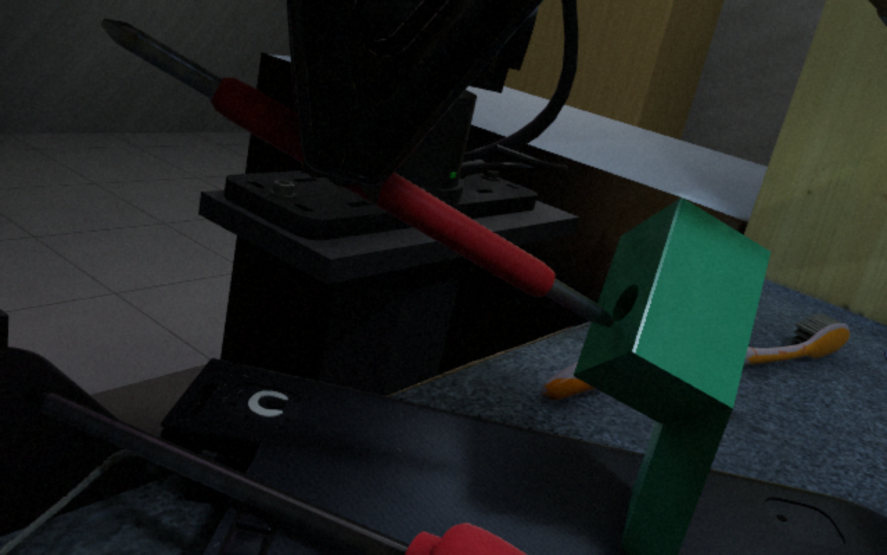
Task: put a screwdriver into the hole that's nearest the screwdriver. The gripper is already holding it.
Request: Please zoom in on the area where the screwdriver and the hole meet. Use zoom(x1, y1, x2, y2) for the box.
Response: zoom(480, 220, 710, 450)
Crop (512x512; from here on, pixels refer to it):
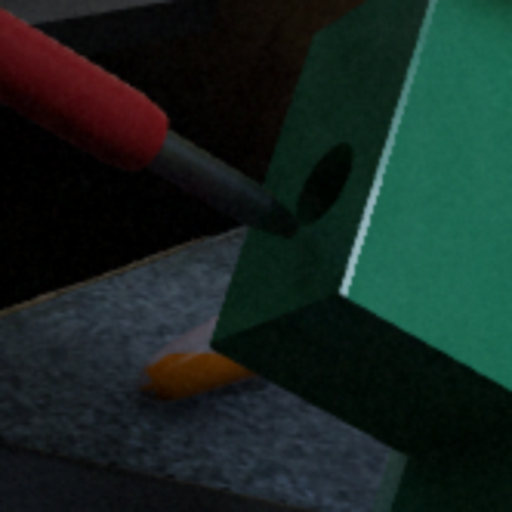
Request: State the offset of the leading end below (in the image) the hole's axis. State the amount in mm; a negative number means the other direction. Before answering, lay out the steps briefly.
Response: Leading end at (292, 228), hole at (324, 184)
Gap along the axis ≈ 1.1 mm
Pushed straight in, it lands at (303, 234)
Its miss has a component of 54.4 px down in the image
Scale that way ≈ 11.4 px/mm
Offset = 54.4 / 11.4 = 4.8 mm
So: 4.8
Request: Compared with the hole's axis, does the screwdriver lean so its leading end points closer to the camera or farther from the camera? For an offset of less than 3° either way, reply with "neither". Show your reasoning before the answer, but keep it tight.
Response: If it were straight, the screwdriver would be seen about 68° from end-on
It's seen about 58° from end-on
Its rear end leans 68 - 58 = 10° closer to the camera, so its leading end points farther from the camera
So: farther
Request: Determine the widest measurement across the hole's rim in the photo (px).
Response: 95 px
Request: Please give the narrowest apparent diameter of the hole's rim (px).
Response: 37 px
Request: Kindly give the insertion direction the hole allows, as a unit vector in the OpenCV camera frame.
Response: [0.86, 0.47, 0.18]
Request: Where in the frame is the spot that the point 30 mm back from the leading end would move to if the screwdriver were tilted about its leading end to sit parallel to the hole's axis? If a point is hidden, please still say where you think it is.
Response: (1, 63)
